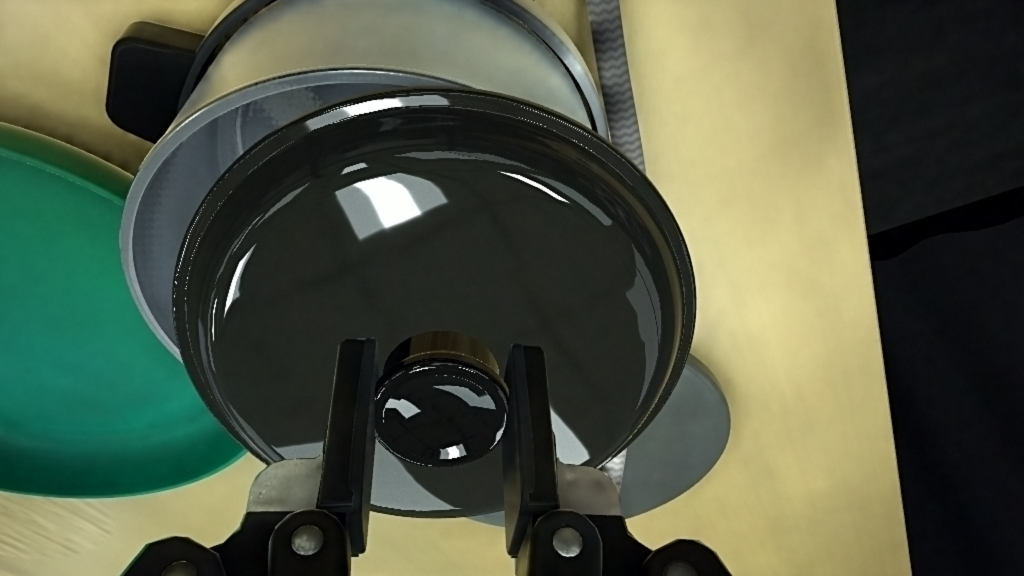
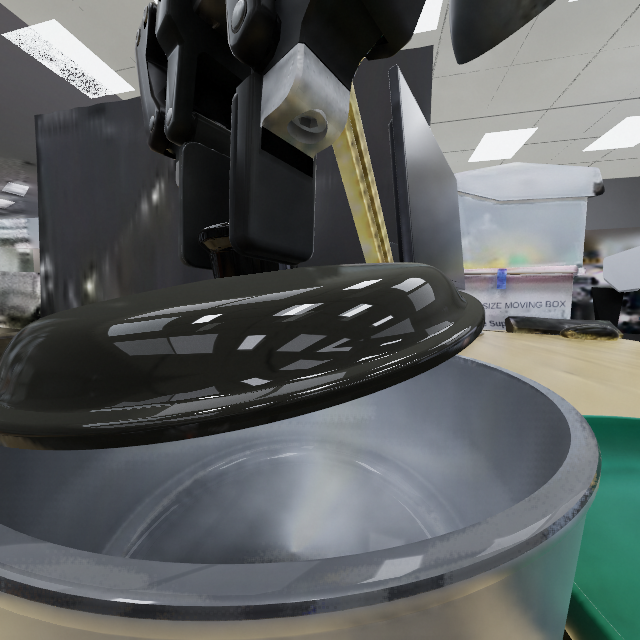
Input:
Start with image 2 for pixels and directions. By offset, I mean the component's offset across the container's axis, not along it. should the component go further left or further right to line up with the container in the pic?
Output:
further right
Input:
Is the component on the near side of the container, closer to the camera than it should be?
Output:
No
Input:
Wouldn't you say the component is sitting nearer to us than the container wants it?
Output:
No
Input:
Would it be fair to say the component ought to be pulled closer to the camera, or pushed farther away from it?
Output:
pulled
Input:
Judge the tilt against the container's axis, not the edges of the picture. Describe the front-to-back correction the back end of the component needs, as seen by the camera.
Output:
Leaning away from the camera
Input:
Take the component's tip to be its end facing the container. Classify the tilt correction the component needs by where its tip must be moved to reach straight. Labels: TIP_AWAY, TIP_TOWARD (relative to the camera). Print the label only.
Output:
TIP_TOWARD
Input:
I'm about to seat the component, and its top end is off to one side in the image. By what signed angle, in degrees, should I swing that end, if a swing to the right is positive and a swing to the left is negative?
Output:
9°
